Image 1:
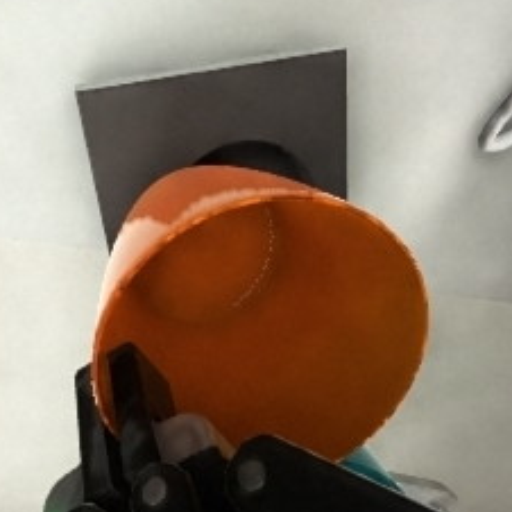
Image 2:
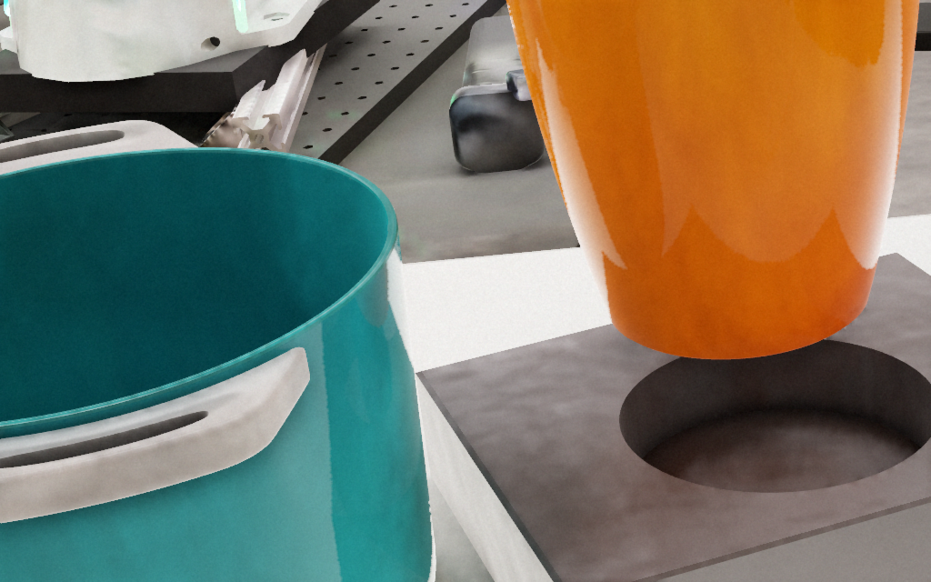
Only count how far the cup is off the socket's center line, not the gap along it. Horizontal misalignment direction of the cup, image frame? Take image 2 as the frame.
left

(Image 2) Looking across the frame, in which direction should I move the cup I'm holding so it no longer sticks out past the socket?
To the right.

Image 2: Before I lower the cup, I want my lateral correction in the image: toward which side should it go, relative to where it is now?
The right.

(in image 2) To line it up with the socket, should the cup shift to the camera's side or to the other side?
the camera's side

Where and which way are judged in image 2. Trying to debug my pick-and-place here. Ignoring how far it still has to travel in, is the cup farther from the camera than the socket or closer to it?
Farther
